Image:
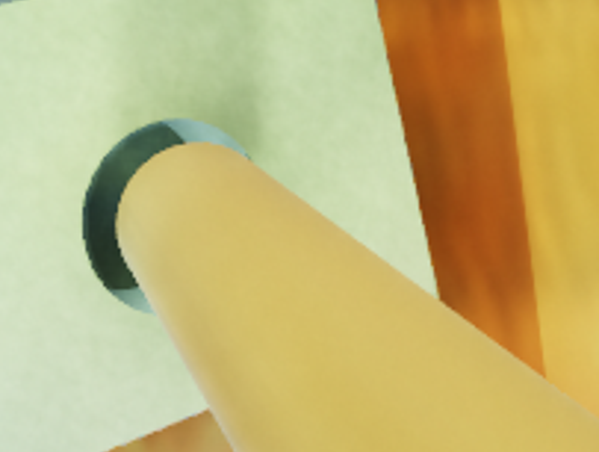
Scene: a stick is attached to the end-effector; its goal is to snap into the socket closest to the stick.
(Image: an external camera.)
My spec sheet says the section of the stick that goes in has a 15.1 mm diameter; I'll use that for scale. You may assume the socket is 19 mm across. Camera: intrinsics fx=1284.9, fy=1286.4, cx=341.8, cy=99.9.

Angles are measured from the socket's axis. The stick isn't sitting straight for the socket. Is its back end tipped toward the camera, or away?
Toward

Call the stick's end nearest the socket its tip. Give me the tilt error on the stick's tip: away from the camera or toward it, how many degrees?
Away from the camera, 9°

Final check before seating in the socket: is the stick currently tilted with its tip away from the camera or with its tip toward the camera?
It is tilted with its tip 9° away from the camera.

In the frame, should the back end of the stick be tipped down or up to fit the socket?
up

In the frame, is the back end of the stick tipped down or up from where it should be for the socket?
down
